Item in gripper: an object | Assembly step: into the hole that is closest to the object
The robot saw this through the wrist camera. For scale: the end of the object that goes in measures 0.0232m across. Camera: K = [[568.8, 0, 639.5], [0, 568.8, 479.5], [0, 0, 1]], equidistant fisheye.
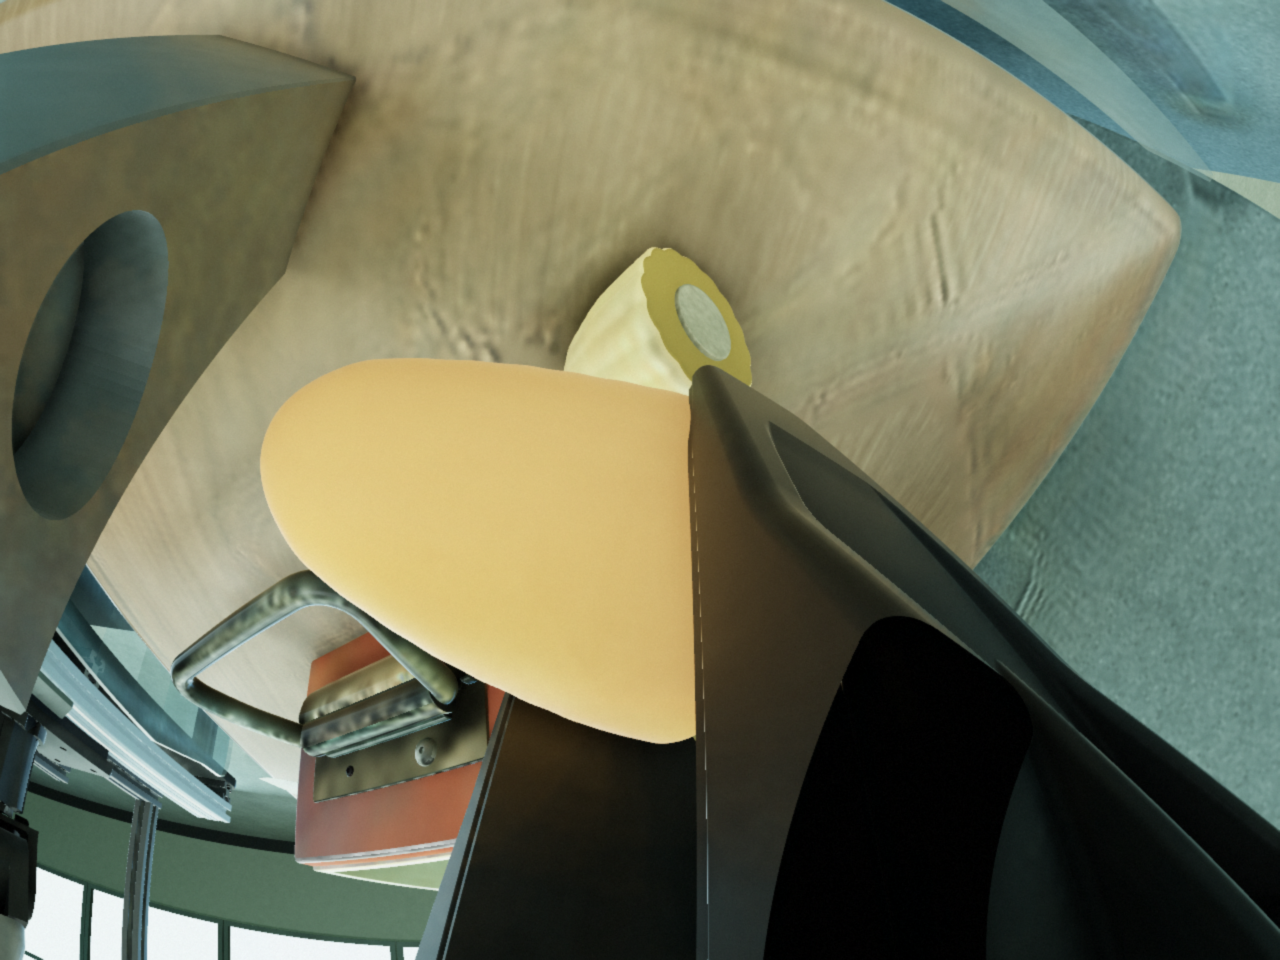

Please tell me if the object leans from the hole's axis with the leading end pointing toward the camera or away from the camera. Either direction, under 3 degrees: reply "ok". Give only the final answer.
away

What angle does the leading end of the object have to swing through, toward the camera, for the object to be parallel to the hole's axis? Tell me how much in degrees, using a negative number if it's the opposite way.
+5

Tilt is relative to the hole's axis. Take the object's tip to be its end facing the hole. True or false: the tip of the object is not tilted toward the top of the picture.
False

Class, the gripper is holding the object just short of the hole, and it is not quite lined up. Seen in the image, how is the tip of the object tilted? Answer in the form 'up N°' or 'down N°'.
up 2°

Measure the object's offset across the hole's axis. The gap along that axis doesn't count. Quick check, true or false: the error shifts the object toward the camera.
False

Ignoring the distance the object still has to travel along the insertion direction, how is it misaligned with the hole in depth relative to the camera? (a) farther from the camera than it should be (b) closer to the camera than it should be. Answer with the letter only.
a

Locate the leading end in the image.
(267,436)

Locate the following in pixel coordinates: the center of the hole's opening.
(99,366)

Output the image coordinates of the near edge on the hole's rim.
(27,337)

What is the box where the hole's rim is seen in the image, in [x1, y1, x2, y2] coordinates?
[11, 210, 168, 520]

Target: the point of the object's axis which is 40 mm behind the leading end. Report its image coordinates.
(652,565)

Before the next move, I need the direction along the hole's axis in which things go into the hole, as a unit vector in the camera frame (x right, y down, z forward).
[-0.83, -0.28, -0.48]

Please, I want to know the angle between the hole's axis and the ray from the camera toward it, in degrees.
63 degrees

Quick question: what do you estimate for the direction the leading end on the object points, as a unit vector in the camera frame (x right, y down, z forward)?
[-0.86, -0.32, -0.40]

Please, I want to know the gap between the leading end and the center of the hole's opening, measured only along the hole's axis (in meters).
0.0187 m

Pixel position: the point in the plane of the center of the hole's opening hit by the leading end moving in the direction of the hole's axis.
(98,377)
